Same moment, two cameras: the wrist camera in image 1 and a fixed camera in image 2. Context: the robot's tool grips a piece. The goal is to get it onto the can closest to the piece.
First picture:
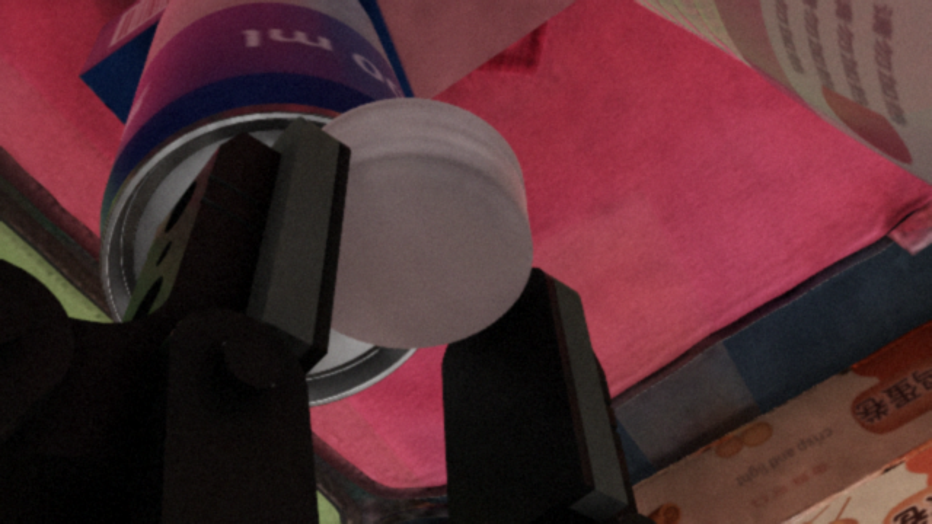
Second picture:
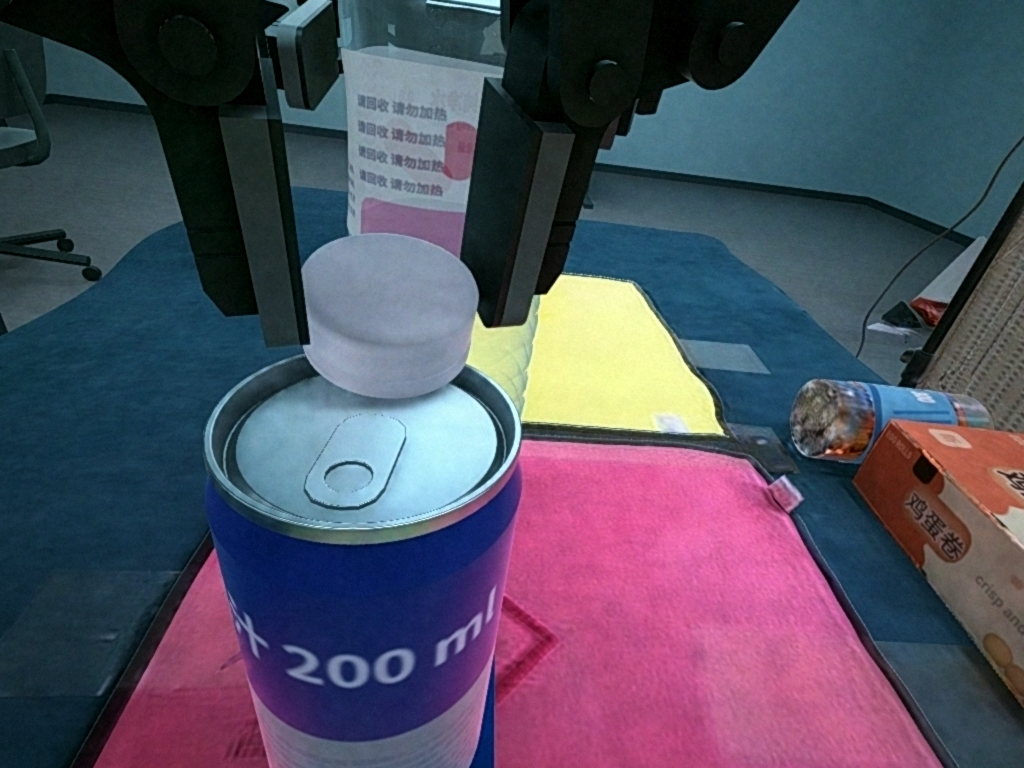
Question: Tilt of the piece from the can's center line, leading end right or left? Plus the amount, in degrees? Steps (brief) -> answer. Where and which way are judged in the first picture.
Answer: Leading end at (409, 197)
10 mm back along its center line: (409, 243)
If it were straight, that would be at (421, 230)
The difference has a component of 13.3 px left
At about 7.55 px/mm, that's 13.3 / 7.55 = 1.8 mm
Its back end leans asin(1.8 / 10) = 10° that way, so its leading end points right
Final answer: Right, 10°

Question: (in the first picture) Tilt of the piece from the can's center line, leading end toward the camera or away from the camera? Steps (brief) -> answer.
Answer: If it were straight, the piece would be seen about 27° from end-on
It's seen about 37° from end-on
Its back end leans 37 - 27 = 10° away from the camera, so its leading end points toward the camera
Final answer: Toward

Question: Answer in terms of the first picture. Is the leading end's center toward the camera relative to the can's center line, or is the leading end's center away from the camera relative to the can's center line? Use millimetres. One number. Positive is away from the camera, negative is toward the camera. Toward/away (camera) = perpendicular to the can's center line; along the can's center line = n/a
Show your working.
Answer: The first picture: leading end at (409, 197), can at (284, 266)
The second picture: leading end at (388, 339), can at (373, 427)
Let g be the gap along the axis, d the offset away from the first picture's camera, and s the offset to the right in the first picture
s ≈ 19.6 mm
In the first picture it looks -8.5 mm out along the axis: 0.5 g + 0.86 d - 0.12 s = -8.5
In the second picture it looks 17.7 mm out along the axis: 0.8 g - 0.35 d + 0.48 s = 17.7
Solving: g = 5.8 mm, d = -10.5 mm
Final answer: -10.5

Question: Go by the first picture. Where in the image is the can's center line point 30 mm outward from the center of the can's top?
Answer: (294, 390)

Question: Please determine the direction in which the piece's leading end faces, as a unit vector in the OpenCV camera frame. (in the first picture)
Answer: [-0.05, -0.66, 0.75]

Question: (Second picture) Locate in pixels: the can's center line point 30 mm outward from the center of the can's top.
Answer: (371, 259)

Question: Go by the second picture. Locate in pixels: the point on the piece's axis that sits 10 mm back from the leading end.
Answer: (391, 299)

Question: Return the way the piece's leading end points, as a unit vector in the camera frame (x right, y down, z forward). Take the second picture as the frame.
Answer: [-0.21, 0.69, 0.70]

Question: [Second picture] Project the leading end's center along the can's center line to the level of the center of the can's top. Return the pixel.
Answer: (388, 363)

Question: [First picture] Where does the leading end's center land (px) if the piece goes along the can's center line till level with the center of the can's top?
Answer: (403, 180)
